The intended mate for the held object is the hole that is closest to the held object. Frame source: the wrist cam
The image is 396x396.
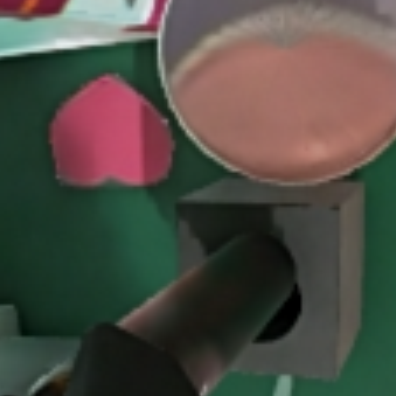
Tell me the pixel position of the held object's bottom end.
x=258, y=270
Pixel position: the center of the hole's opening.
x=258, y=300
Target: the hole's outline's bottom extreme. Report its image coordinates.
x=256, y=342
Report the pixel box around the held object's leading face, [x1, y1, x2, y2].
[219, 231, 297, 309]
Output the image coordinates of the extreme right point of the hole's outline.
x=301, y=305
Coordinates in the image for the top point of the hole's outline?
x=260, y=257
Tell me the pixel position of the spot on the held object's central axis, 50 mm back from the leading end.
x=193, y=331
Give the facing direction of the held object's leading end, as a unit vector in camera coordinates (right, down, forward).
[0.35, -0.28, 0.89]
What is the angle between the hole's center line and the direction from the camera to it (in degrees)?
20°
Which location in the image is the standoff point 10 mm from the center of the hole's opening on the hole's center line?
x=248, y=312
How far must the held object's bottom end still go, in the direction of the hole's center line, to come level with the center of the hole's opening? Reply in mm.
1.1 mm
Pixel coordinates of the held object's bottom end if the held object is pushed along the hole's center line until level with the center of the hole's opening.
x=259, y=269
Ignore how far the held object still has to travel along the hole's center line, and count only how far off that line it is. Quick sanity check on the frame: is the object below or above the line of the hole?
Above
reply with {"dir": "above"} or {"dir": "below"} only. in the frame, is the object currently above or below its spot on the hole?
{"dir": "above"}
